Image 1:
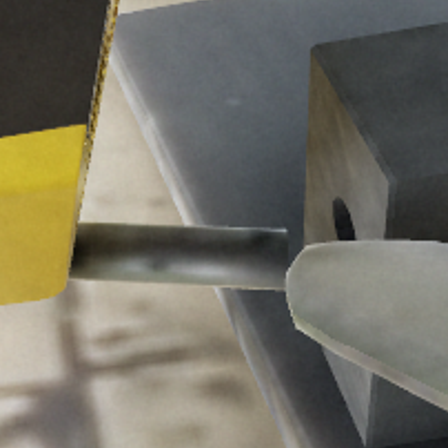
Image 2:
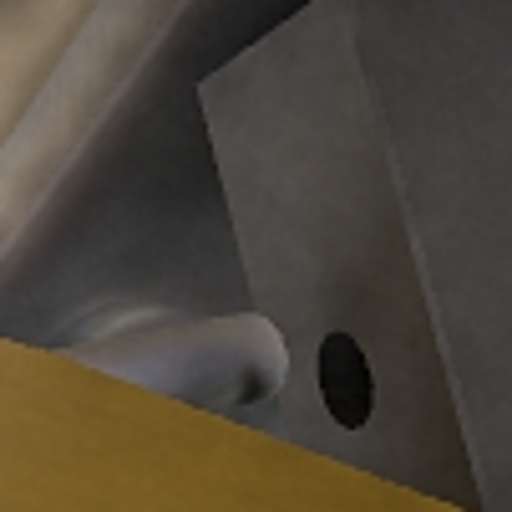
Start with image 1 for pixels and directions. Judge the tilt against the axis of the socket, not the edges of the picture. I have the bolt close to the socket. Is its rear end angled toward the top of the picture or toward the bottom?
Top
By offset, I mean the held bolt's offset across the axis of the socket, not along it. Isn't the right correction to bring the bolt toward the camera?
Yes
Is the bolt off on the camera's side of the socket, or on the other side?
the other side
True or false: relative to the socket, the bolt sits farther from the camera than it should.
True
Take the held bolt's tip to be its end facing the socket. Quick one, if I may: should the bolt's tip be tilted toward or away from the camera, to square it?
Away
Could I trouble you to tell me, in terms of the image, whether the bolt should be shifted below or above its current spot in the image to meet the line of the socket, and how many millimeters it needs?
Above, 2.0 mm
